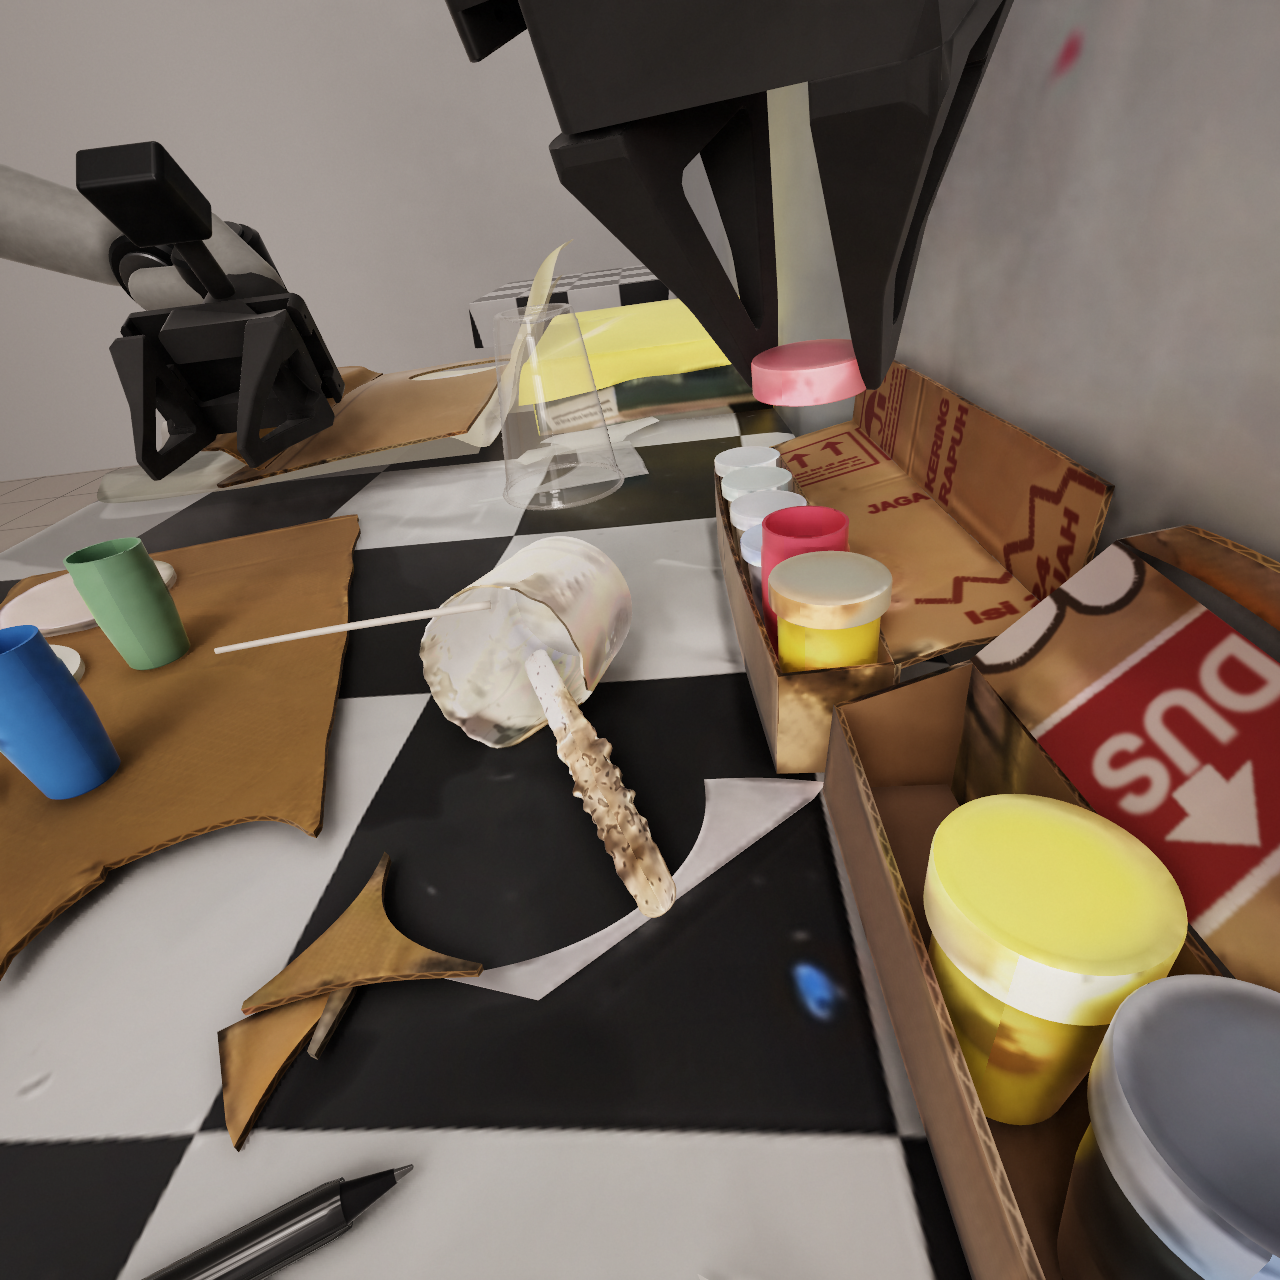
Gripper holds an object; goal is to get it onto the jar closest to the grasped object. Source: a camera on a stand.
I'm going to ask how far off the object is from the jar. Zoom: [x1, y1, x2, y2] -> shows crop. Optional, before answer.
[680, 250, 1010, 580]
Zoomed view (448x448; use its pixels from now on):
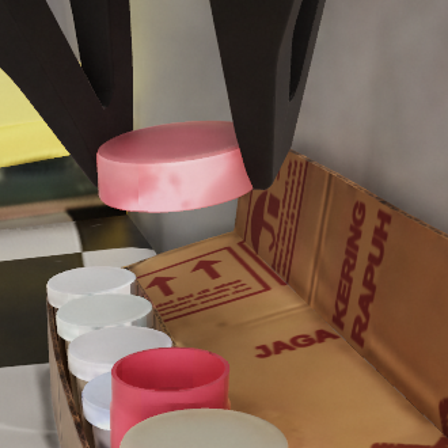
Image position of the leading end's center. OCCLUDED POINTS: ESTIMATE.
(177, 187)
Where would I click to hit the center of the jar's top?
(169, 368)
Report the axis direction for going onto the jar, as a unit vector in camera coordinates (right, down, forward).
[0.11, 0.84, 0.53]
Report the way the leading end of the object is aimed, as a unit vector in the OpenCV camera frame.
[0.15, 0.81, 0.56]
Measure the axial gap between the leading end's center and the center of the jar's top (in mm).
37.2 mm
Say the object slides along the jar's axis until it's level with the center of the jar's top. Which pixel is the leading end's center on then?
(174, 364)
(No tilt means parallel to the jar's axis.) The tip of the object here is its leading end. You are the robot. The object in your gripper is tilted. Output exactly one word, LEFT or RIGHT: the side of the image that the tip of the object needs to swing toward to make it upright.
LEFT
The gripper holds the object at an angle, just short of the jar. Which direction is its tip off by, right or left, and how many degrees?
Right, 2 degrees
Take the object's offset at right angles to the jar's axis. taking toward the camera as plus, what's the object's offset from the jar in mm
-2.1 mm
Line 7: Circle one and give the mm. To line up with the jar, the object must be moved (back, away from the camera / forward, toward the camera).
Forward, toward the camera, 2.1 mm
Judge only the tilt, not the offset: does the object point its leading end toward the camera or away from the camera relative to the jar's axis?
away
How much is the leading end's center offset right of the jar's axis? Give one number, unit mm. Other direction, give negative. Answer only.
0.9
